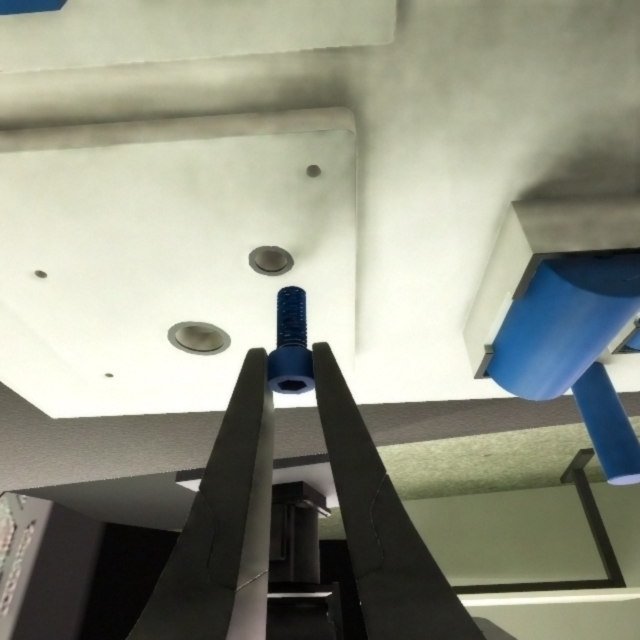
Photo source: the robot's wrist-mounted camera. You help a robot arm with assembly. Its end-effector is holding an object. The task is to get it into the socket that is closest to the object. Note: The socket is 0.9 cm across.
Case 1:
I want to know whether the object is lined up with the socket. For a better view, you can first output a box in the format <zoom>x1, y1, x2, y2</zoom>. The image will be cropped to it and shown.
<zoom>210, 240, 410, 440</zoom>
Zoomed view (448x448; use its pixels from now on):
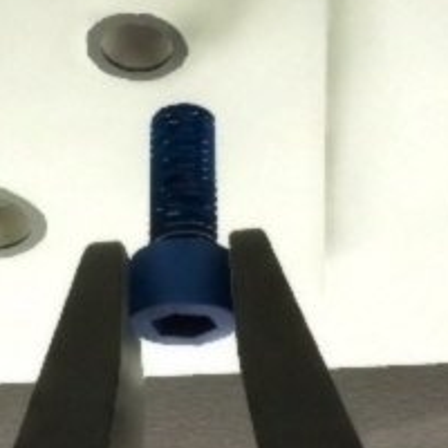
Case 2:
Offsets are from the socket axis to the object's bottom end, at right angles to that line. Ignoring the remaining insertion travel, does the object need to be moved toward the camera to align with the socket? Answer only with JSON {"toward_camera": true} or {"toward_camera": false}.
{"toward_camera": true}
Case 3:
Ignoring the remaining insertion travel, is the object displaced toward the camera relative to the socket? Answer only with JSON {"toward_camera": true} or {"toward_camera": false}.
{"toward_camera": false}
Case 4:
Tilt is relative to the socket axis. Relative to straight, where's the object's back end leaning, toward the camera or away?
It's leaning away from the camera.
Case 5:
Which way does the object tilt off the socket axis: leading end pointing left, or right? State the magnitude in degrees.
left, 1°
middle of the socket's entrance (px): (136, 48)
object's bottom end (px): (182, 119)
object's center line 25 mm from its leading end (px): (183, 301)
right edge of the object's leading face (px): (215, 120)
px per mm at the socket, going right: 7.9
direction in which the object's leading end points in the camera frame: [-0.04, -0.85, 0.52]
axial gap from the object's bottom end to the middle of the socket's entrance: 8.7 mm
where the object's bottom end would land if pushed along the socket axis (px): (183, 68)
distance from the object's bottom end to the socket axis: 7.0 mm
